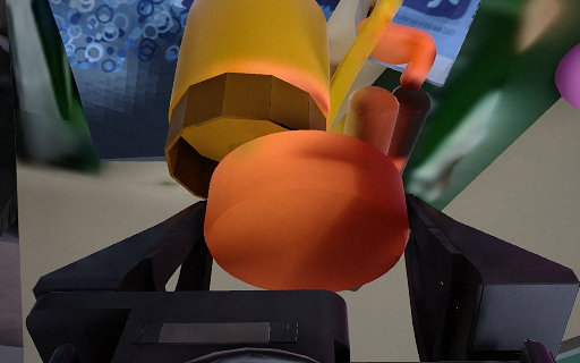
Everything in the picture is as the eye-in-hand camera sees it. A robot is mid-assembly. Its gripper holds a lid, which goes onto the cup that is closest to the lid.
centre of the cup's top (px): (245, 168)
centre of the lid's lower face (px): (305, 195)
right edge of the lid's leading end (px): (400, 199)
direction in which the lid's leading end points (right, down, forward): [0.02, -0.78, 0.63]
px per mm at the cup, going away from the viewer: 1.5
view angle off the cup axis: 55.2°
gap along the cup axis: 15 mm
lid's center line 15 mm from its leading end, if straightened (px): (305, 231)
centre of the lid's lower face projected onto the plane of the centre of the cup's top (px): (306, 161)
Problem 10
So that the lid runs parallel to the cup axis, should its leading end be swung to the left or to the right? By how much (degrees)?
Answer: 0.1° right
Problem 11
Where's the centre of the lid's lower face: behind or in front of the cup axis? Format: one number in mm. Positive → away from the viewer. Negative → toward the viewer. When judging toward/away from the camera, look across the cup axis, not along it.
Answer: -7
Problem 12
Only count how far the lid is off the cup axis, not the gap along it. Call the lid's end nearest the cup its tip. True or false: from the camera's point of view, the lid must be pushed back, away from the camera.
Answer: True
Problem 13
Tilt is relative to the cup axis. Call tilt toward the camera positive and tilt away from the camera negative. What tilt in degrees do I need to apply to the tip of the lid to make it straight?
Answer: +5.3°
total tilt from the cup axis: 5.3°
